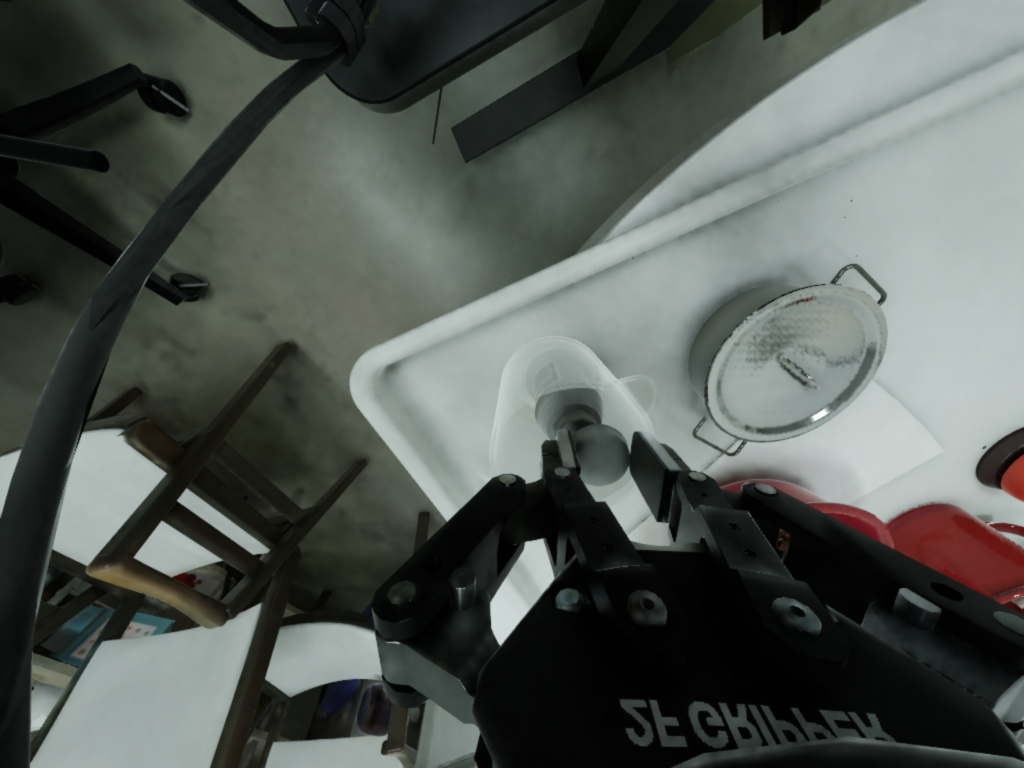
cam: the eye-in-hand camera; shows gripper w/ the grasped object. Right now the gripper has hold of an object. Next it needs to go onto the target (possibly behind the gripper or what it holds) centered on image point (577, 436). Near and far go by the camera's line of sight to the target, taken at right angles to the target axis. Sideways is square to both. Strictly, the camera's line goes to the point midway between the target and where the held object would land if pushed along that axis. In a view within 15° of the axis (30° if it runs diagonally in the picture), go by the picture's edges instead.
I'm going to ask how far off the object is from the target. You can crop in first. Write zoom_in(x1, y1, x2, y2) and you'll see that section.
zoom_in(550, 390, 680, 520)
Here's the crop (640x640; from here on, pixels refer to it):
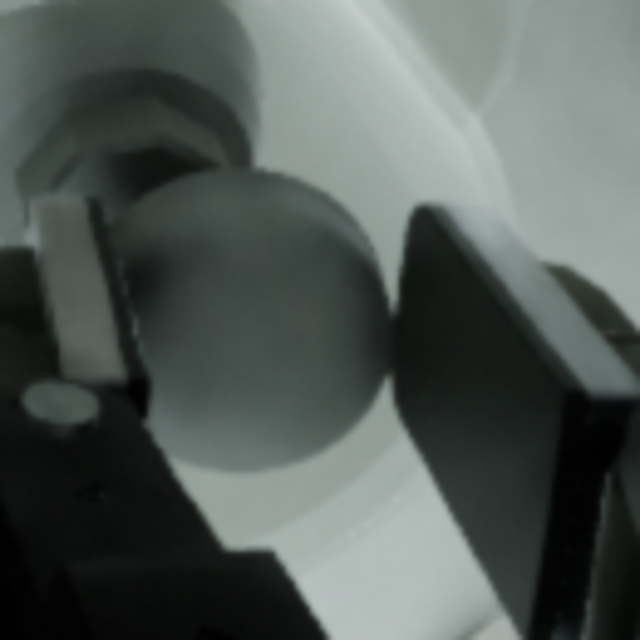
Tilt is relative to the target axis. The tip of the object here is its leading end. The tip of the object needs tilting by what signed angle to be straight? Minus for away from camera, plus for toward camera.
+11°
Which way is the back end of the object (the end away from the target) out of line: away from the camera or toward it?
Toward it
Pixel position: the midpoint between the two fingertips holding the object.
[245, 296]
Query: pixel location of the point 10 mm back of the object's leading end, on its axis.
[250, 358]
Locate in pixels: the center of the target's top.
[133, 227]
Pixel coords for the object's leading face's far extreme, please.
[274, 431]
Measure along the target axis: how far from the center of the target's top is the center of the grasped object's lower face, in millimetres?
15 mm
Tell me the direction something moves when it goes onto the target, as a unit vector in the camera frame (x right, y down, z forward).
[-0.03, -0.46, 0.89]
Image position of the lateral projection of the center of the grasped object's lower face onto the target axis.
[162, 316]
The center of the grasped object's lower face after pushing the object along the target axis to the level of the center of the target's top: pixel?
[195, 219]
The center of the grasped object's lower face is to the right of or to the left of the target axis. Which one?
right
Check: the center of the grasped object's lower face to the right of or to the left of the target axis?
right
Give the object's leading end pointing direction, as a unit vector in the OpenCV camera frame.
[0.04, -0.30, 0.95]
